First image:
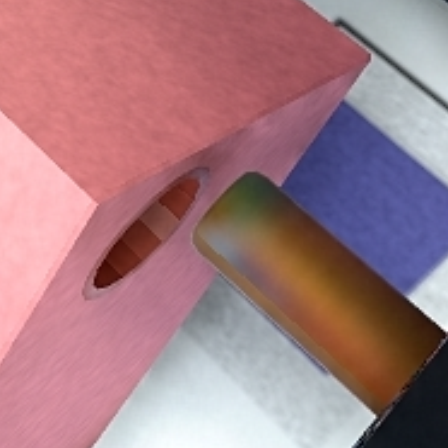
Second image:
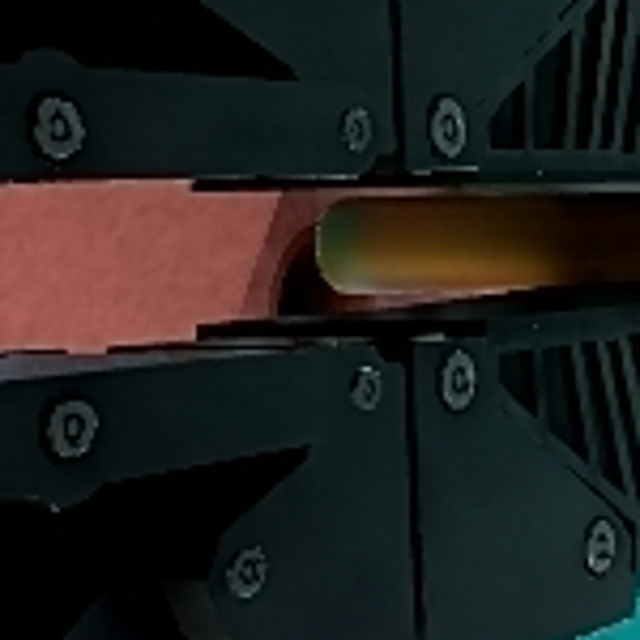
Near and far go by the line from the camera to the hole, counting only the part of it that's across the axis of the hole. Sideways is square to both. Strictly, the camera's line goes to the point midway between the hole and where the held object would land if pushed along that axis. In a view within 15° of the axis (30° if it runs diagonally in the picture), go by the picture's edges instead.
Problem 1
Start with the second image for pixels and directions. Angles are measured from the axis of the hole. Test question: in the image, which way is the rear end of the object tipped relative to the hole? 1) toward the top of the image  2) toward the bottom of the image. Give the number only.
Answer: 1

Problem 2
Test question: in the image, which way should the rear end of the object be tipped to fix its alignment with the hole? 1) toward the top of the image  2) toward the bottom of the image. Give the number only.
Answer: 2

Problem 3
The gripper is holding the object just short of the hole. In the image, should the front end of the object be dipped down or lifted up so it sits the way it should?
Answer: up

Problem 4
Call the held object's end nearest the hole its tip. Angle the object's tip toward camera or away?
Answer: away

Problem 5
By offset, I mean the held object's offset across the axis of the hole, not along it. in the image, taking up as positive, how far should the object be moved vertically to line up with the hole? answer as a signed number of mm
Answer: -7.0 mm

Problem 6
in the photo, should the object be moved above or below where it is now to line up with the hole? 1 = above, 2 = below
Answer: 2

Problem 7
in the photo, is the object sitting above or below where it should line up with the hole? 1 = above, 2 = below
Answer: 1

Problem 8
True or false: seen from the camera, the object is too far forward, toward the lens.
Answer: True
